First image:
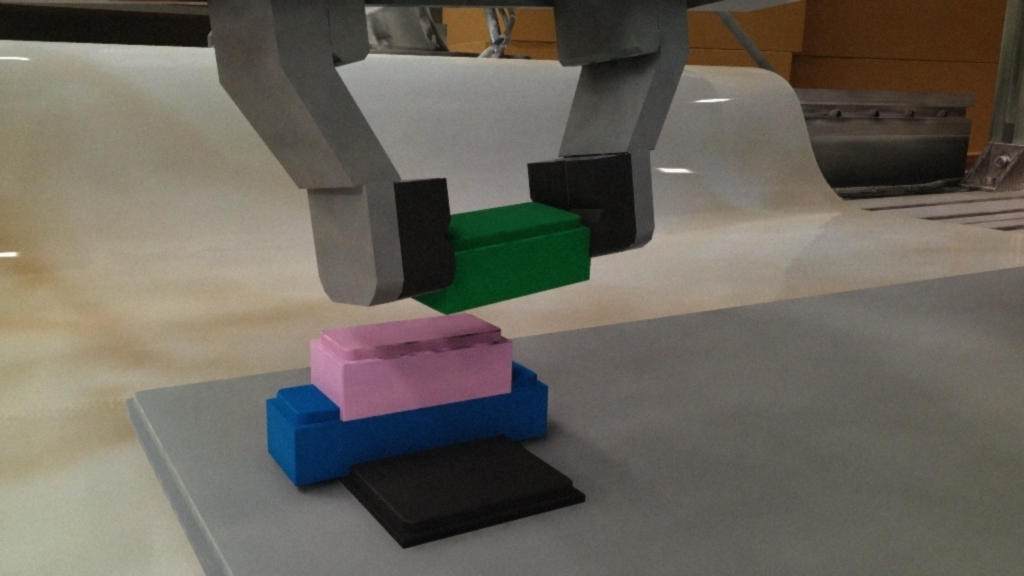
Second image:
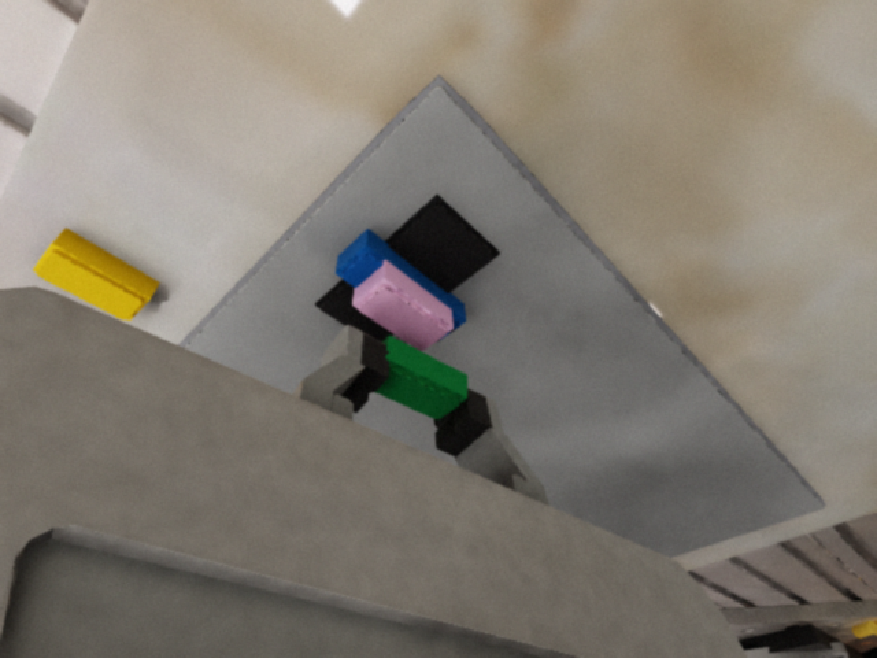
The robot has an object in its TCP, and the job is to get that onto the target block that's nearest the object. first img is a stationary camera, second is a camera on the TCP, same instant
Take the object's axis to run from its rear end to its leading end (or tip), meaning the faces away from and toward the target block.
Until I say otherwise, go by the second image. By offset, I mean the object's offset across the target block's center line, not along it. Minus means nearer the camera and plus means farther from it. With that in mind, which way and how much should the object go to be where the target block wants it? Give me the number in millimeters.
-13.4 mm

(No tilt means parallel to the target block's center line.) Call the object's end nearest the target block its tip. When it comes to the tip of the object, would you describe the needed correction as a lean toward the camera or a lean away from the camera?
Away

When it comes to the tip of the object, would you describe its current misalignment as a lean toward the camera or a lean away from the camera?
Toward

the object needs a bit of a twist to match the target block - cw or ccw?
cw

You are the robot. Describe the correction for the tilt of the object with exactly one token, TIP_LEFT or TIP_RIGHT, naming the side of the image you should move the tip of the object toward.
TIP_LEFT

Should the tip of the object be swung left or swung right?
It should be swung left.

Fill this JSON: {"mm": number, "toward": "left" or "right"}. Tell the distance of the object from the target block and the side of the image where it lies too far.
{"mm": 3.9, "toward": "right"}
